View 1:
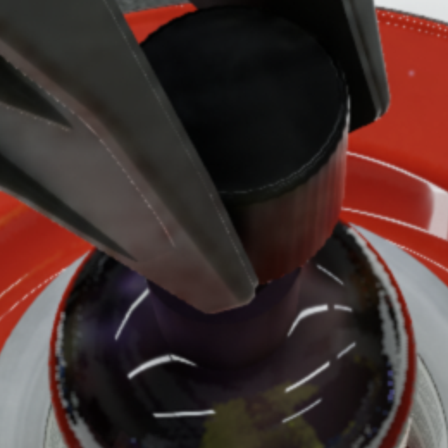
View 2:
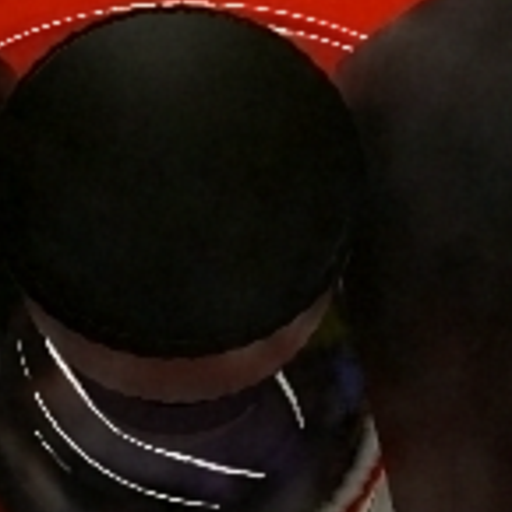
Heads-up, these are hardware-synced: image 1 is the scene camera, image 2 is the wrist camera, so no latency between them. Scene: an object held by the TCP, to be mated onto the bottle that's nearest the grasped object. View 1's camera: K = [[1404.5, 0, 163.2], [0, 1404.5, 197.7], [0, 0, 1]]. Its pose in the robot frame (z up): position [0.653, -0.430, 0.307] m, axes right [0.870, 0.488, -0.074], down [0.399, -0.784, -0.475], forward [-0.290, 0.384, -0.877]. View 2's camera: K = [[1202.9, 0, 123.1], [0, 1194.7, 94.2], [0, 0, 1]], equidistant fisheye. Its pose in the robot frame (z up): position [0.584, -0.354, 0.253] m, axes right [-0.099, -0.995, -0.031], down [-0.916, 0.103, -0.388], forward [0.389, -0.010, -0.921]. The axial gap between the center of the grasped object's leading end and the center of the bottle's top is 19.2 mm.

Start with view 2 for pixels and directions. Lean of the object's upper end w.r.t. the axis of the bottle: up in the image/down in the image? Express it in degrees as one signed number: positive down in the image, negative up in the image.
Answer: 0

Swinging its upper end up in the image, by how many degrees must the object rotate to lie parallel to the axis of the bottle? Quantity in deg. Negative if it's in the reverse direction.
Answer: 0

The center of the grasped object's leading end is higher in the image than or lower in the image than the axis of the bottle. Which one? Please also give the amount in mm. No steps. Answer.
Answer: higher, 2.8 mm

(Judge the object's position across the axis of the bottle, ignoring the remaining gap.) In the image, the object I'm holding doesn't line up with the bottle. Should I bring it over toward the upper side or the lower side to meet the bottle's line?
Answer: lower
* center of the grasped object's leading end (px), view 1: (234, 189)
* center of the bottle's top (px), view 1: (221, 248)
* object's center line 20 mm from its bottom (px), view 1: (230, 100)
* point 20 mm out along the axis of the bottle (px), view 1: (215, 175)
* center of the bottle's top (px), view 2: (175, 325)
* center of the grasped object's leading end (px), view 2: (177, 247)
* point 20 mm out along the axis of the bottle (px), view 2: (178, 276)
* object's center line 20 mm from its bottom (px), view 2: (177, 166)
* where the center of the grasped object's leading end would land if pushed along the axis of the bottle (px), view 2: (175, 298)
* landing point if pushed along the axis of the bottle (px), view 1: (238, 258)

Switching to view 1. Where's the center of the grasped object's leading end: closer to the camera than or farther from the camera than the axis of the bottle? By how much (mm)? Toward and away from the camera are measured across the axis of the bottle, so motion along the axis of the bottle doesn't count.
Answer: closer, 1.7 mm

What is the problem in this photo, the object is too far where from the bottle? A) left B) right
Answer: B

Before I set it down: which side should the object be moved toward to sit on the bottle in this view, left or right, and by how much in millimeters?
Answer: Left, 2.2 millimeters
